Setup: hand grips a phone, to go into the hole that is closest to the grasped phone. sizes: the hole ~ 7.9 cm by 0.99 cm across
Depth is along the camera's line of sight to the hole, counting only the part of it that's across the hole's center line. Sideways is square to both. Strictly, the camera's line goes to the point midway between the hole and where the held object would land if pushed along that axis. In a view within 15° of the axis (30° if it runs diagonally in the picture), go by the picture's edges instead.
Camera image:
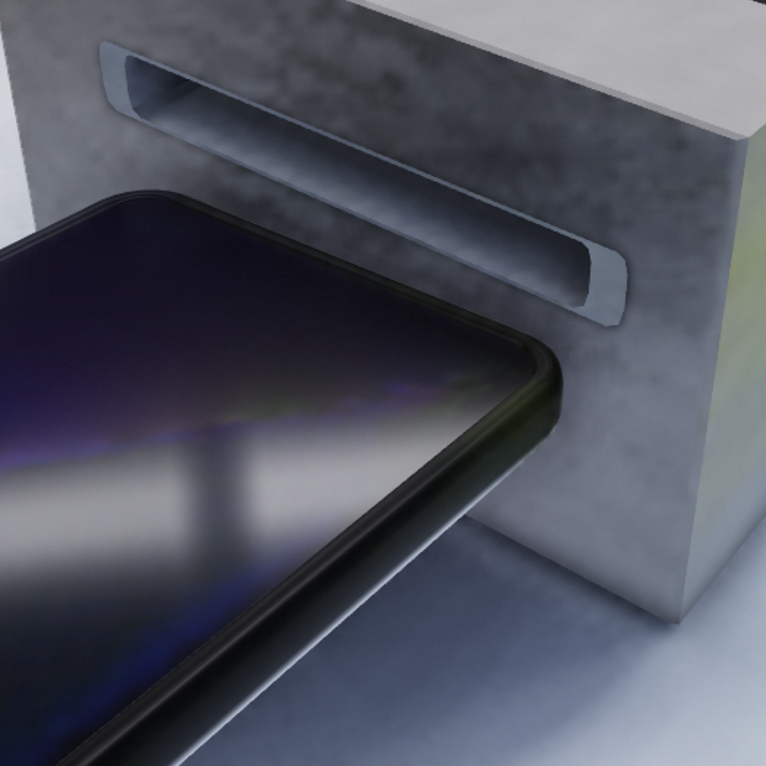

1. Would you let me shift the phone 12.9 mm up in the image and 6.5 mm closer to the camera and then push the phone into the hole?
Not yet. Swing the phone's rear end 2 deg down in the image, pivoting on its leading end. Roll it 4 deg clockwise, as seen from its rear end. Then make that move, and push it straight in.
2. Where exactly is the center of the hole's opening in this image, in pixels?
(337, 173)
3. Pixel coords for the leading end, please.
(350, 281)
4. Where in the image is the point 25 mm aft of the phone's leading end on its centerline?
(213, 368)
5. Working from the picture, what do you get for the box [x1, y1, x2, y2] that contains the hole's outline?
[127, 56, 591, 306]
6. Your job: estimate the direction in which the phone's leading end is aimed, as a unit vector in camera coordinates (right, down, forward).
[0.57, -0.41, 0.72]
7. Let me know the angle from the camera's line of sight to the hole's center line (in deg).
51
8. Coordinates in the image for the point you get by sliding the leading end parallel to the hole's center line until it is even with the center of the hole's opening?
(366, 269)
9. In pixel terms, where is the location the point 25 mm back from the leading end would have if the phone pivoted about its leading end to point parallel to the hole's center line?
(216, 376)
